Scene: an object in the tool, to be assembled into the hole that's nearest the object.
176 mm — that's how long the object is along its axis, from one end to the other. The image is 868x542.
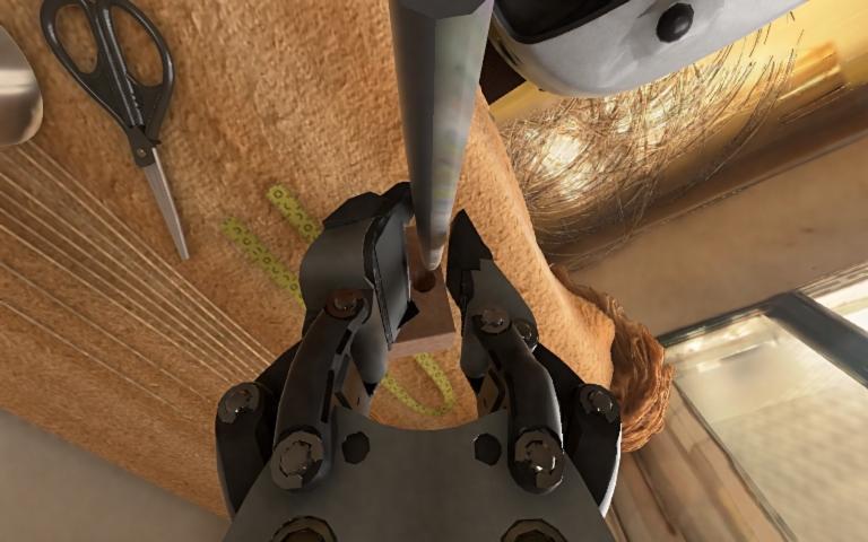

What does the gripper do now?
Tilt the object's rear end 17.9 degrees to the far side, pivoting on its leading end. Shift the object 5 mm left and 11 mm to the near side. Then guide it straight in.
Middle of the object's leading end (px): [430, 262]
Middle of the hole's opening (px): [423, 280]
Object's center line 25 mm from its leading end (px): [431, 255]
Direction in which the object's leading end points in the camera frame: [-0.02, 0.13, 0.99]
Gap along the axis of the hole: 4 mm
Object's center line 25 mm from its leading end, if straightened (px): [431, 242]
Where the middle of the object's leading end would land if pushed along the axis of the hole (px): [430, 265]
